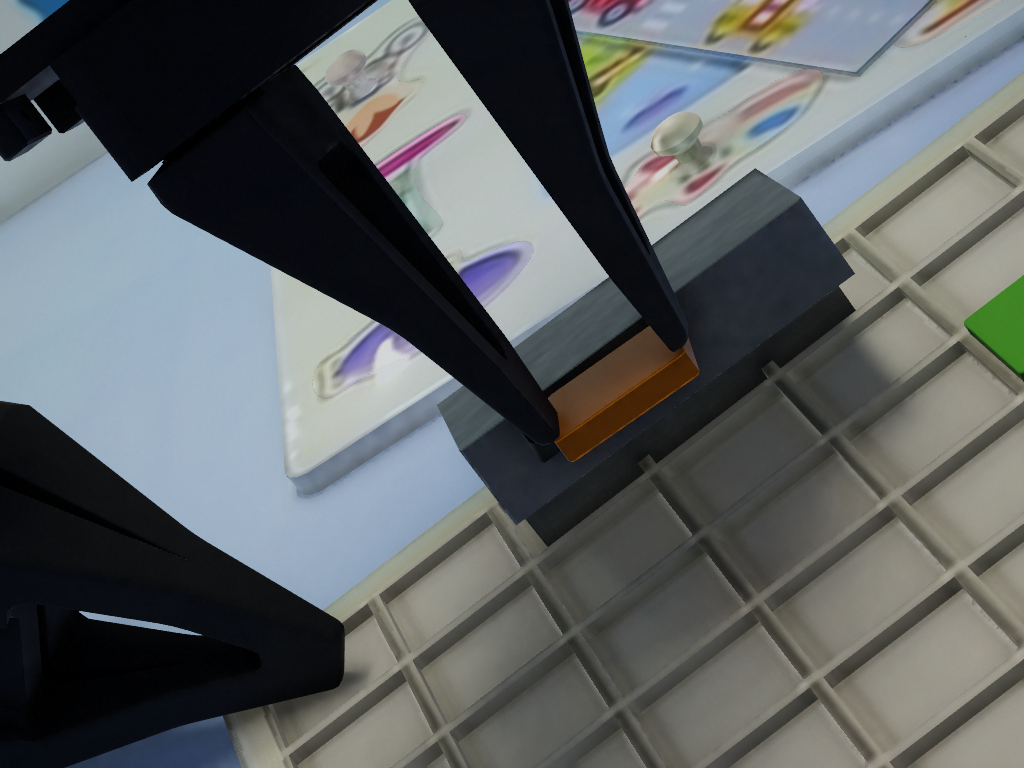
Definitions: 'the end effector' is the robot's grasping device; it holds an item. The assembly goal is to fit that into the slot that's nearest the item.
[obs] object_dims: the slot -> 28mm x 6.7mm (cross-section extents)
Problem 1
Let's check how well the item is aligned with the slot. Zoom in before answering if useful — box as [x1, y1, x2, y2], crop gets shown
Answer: [430, 160, 830, 560]
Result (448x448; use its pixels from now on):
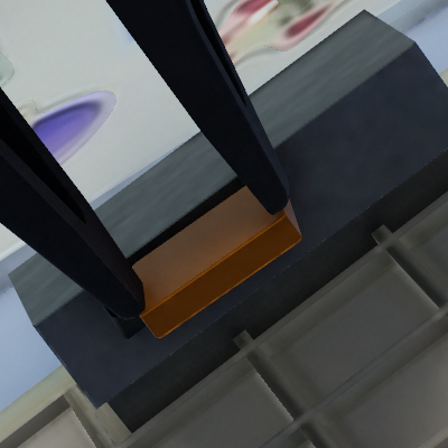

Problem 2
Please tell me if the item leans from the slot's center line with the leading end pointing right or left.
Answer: Right

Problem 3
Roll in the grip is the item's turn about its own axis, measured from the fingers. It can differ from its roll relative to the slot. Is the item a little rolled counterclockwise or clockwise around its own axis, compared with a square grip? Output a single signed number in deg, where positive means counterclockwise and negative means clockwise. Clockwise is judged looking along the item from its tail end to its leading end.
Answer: -1

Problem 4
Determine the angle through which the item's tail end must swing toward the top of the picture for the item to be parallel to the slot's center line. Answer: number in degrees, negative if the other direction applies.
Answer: 5

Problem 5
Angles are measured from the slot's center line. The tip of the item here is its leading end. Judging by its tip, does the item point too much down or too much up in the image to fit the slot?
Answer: up

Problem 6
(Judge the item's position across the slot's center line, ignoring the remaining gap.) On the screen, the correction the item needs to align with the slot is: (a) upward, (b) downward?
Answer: (b) downward
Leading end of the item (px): [209, 228]
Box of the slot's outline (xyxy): [101, 198, 272, 340]
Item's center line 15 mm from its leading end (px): [215, 256]
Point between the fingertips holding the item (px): [209, 255]
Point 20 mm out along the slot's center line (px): [207, 296]

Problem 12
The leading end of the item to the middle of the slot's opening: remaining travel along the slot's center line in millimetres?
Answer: Can't tell exactly from nearly end-on: about 0 to 35 mm. A side view would settle it.
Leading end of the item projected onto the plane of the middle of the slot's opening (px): [204, 222]
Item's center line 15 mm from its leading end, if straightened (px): [224, 247]
